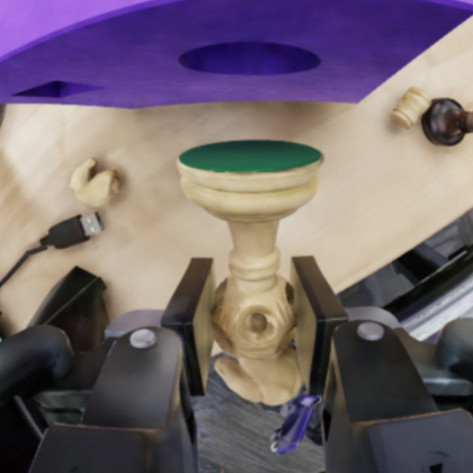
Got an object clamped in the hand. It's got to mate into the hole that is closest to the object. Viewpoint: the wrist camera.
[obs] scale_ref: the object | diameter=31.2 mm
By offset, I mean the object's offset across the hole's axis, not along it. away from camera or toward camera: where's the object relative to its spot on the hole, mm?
toward camera, 4.9 mm

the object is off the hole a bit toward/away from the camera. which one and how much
toward, 4.9 mm

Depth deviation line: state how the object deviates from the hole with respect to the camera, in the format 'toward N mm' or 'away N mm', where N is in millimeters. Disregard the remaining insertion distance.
toward 4.9 mm

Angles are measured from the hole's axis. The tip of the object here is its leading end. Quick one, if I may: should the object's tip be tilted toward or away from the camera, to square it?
Away

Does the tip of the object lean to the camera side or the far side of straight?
It leans to the camera side, by 9°.
